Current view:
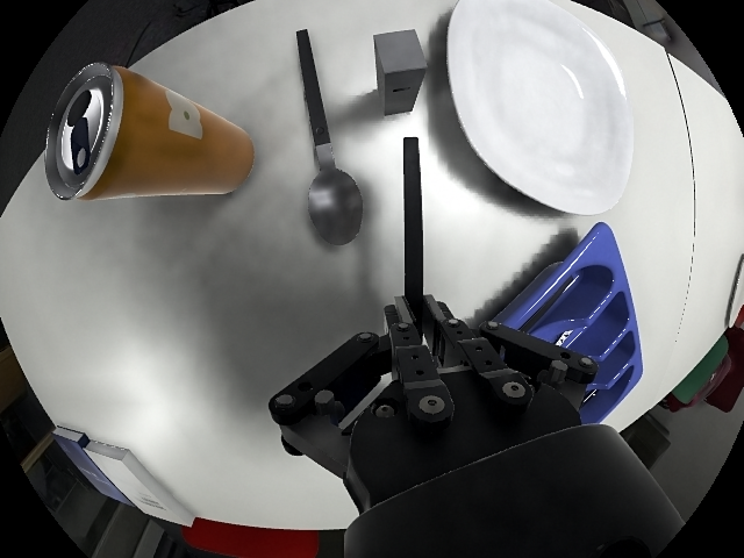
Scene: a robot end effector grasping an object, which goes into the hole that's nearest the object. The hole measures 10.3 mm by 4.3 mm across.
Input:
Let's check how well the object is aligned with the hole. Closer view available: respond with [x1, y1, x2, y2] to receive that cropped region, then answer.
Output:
[340, 50, 470, 180]
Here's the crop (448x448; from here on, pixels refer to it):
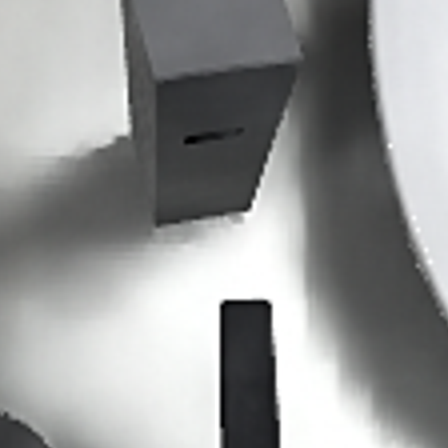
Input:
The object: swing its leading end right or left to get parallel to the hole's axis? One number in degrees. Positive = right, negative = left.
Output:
-10
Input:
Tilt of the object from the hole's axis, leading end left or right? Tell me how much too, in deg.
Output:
10° right
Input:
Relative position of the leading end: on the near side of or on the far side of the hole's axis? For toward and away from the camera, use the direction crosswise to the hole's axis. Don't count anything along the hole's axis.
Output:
near side
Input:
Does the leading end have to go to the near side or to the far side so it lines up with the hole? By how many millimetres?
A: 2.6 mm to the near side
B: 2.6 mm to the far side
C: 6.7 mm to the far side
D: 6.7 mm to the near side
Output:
C
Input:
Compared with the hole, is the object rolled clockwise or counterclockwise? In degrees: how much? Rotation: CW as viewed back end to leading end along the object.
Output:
Can't tell exactly from this view: probably between 1° counterclockwise and 35° counterclockwise. A closer look or another angle would help.
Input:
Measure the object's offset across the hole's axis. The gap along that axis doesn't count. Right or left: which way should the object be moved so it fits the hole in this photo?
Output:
right
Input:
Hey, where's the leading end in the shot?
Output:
(245, 299)
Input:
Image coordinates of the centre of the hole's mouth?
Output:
(213, 136)
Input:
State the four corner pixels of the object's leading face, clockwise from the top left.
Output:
(218, 298), (270, 296), (271, 300), (220, 302)
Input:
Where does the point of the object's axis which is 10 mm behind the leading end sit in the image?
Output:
(247, 357)
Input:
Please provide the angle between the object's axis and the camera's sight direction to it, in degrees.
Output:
76
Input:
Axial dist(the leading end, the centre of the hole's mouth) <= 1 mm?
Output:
no
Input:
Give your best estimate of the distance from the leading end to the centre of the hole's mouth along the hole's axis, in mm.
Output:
32.4
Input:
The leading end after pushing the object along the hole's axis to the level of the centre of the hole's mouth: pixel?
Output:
(200, 125)
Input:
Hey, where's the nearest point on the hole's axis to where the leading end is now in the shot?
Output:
(256, 304)
